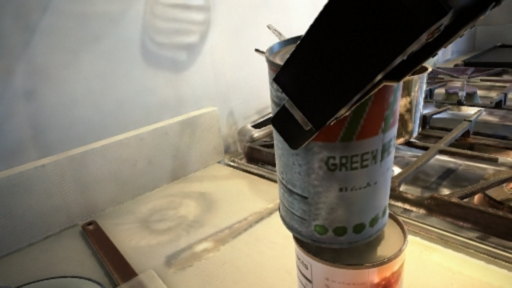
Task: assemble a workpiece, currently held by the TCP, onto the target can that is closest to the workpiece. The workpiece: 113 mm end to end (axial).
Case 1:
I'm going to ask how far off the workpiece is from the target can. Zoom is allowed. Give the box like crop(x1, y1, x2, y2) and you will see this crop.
crop(240, 68, 460, 288)
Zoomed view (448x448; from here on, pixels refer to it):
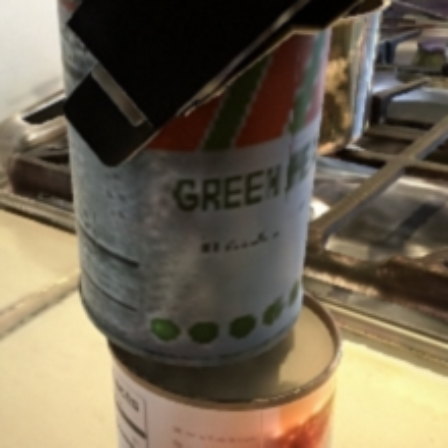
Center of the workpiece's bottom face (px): (186, 284)
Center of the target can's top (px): (219, 325)
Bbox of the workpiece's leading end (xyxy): [78, 220, 301, 367]
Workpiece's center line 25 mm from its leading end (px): (187, 226)
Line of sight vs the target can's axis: 55°
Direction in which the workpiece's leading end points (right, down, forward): [0.10, 0.86, 0.50]
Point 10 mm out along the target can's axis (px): (218, 299)
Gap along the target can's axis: 8.1 mm
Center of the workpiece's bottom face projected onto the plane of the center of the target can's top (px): (187, 304)
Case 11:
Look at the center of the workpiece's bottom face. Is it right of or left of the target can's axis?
Left
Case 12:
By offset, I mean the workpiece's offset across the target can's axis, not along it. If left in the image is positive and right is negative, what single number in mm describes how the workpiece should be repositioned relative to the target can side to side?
-10.3 mm
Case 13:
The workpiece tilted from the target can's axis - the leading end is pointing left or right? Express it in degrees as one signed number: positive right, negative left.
-2
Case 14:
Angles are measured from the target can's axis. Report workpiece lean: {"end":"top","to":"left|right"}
{"end":"top","to":"right"}
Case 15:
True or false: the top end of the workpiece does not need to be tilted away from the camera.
False
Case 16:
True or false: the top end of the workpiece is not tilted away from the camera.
True
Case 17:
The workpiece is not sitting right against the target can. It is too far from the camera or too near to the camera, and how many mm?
Too far from the camera, by 12.0 mm.
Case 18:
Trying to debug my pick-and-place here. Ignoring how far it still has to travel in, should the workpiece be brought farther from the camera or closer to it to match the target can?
Closer
